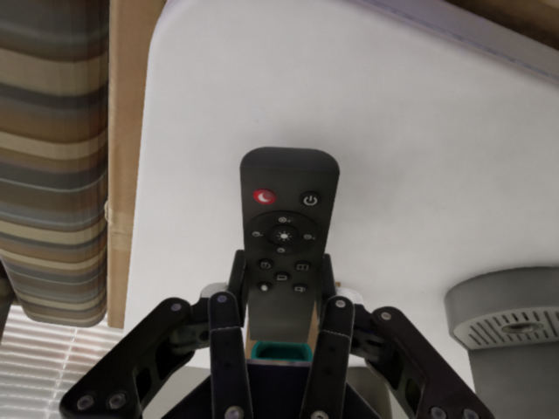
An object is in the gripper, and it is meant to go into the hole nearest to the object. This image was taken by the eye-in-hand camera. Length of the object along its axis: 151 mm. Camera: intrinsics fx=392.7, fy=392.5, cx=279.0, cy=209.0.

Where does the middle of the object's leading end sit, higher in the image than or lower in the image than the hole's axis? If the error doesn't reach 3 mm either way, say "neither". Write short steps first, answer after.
Leading end at (278, 332), hole at (282, 348)
Gap along the axis ≈ 34.2 mm
Pushed straight in, it lands at (278, 346)
Its miss has a component of 2.5 px up in the image
Scale that way ≈ 1.39 px/mm
Offset = 2.5 / 1.39 = 1.8 mm
So: neither
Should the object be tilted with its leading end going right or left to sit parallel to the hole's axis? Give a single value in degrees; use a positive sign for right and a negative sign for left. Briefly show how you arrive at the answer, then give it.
Leading end at (278, 332)
50 mm back along its center line: (281, 293)
If it were straight, that would be at (280, 306)
The difference has a component of 1.3 px right
At about 1.77 px/mm, that's 1.3 / 1.77 = 0.7 mm
Its back end leans asin(0.7 / 50) = 1° that way, so its leading end points left
So: +1
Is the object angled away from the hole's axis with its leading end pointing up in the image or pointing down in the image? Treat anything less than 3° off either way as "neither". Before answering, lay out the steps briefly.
Leading end at (278, 332)
50 mm back along its center line: (281, 293)
If it were straight, that would be at (280, 306)
The difference has a component of 13.8 px up in the image
At about 1.7 px/mm, that's 13.8 / 1.7 = 8.1 mm
Its back end leans asin(8.1 / 50) = 9° that way, so its leading end points down in the image
So: Down
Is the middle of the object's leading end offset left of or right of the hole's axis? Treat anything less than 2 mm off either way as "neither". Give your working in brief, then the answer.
Leading end at (278, 332), hole at (282, 348)
Gap along the axis ≈ 34.2 mm
Pushed straight in, it lands at (278, 346)
Its miss has a component of 3.9 px left
Scale that way ≈ 1.36 px/mm
Offset = 3.9 / 1.36 = 2.9 mm
So: Left
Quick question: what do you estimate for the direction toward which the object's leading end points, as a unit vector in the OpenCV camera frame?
[-0.03, 0.68, 0.73]
